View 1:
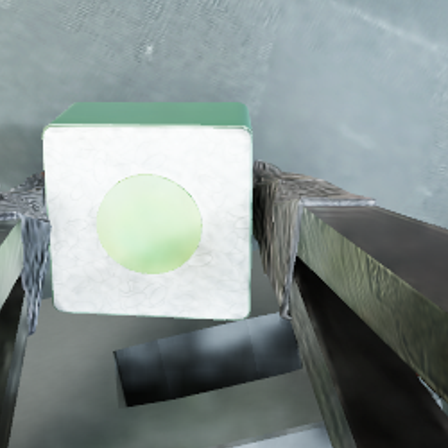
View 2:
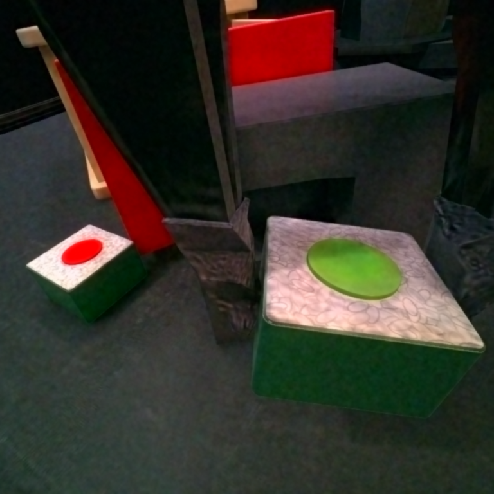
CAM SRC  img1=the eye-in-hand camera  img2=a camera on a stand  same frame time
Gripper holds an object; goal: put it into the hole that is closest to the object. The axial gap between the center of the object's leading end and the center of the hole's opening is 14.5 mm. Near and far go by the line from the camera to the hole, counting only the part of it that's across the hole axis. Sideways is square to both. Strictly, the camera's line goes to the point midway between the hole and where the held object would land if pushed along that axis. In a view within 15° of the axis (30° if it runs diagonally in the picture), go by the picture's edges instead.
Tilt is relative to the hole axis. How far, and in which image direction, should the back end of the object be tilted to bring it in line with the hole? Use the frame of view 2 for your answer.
8° to the right

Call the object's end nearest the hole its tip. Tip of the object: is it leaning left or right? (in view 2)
Right.

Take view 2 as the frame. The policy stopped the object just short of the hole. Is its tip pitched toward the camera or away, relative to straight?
Its tip is pitched away from the camera.

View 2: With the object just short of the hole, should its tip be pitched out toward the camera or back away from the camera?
Out toward the camera

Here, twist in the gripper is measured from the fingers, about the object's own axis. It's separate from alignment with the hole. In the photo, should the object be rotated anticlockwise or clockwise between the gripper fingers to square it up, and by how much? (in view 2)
It should be rotated 10° anticlockwise between the fingers.

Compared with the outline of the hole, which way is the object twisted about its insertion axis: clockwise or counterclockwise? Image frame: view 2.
It's twisted clockwise.

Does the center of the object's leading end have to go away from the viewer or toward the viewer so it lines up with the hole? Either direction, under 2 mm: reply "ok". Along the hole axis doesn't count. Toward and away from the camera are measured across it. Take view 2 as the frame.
toward

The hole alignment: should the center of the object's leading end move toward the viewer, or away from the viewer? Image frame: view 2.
toward
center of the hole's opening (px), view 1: (213, 355)
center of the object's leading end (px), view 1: (155, 292)
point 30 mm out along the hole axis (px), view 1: (182, 214)
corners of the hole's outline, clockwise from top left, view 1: (111, 350), (292, 308), (334, 362), (119, 412)
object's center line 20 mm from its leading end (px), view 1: (152, 198)
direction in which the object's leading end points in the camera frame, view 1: [0.04, 0.97, 0.25]
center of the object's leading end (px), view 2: (329, 257)
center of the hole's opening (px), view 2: (287, 222)
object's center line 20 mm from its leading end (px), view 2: (341, 308)
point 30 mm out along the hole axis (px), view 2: (315, 293)
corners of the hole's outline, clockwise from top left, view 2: (213, 196), (355, 172), (348, 245), (227, 265)
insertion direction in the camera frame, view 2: [-0.12, -0.60, 0.79]
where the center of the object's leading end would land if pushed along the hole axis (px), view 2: (314, 227)
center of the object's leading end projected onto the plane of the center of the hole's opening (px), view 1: (169, 357)
